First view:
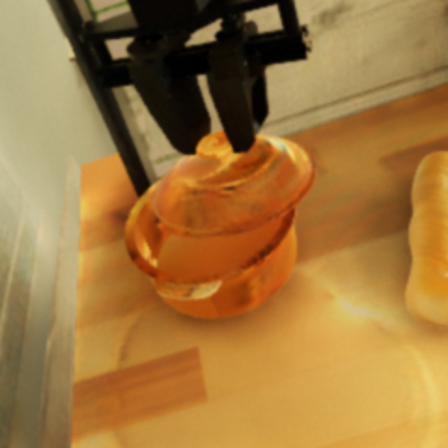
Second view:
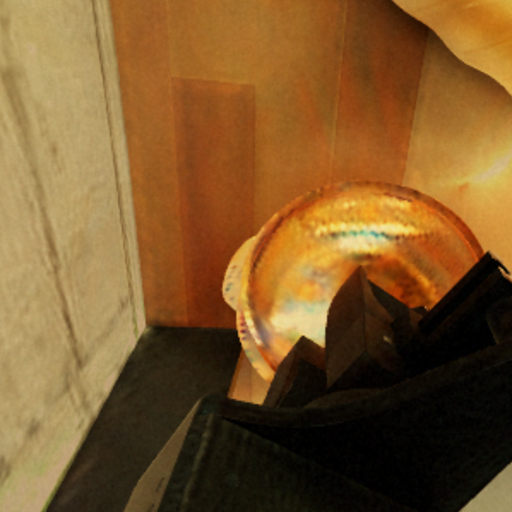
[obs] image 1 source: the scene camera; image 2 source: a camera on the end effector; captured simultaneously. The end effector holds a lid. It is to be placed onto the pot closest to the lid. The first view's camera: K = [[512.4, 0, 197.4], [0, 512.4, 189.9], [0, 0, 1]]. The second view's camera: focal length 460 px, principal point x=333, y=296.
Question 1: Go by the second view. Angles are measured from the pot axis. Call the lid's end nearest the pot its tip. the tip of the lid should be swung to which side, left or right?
left

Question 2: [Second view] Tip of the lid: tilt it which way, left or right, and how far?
8° to the left

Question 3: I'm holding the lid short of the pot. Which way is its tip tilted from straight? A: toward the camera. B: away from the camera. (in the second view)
B

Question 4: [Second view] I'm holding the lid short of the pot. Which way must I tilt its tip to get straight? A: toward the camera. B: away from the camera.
A

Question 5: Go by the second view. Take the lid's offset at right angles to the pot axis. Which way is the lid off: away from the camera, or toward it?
toward
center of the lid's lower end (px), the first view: x=230, y=183
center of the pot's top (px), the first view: x=207, y=212
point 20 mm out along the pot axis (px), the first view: x=197, y=184
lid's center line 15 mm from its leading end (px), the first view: x=222, y=157
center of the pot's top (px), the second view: x=355, y=321
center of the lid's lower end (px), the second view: x=363, y=303
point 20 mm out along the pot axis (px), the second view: x=362, y=352
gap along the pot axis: 13.4 mm
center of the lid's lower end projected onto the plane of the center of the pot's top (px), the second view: x=359, y=285
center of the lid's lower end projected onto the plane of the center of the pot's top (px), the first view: x=236, y=202

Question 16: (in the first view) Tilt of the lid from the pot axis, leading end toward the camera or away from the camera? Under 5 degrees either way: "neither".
toward

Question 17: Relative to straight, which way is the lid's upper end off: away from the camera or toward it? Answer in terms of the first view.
Its upper end is off away from the camera.
